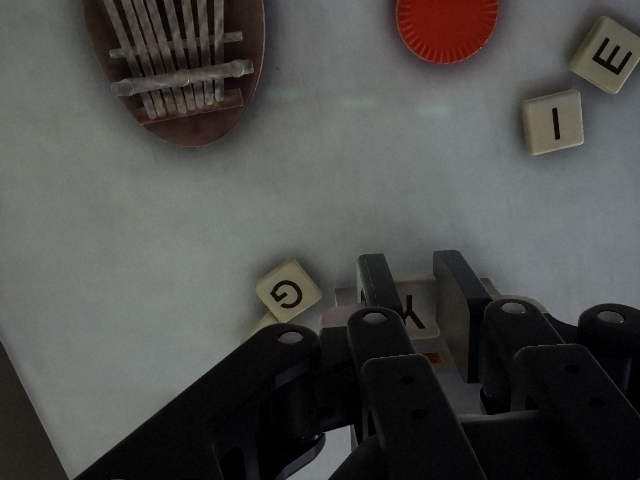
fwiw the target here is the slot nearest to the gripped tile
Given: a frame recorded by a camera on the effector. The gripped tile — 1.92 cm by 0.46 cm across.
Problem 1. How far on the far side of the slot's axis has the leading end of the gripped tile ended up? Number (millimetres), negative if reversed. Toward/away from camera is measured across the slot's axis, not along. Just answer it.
2.7
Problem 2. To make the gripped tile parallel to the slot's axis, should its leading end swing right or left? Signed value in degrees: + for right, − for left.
1
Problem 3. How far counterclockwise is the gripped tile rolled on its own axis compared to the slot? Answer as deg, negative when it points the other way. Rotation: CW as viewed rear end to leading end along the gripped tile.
1
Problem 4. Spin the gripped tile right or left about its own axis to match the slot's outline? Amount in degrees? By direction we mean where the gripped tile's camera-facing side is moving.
1° left
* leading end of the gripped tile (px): (406, 337)
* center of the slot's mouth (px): (405, 359)
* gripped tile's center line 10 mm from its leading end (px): (406, 307)
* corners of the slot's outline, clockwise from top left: (369, 357), (437, 352), (442, 362), (372, 367)
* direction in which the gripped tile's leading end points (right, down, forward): [0.04, 0.93, 0.36]
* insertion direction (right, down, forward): [0.06, 0.94, 0.33]
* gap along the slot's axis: 6.0 mm
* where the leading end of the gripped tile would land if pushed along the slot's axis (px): (406, 355)
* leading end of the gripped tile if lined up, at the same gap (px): (405, 341)
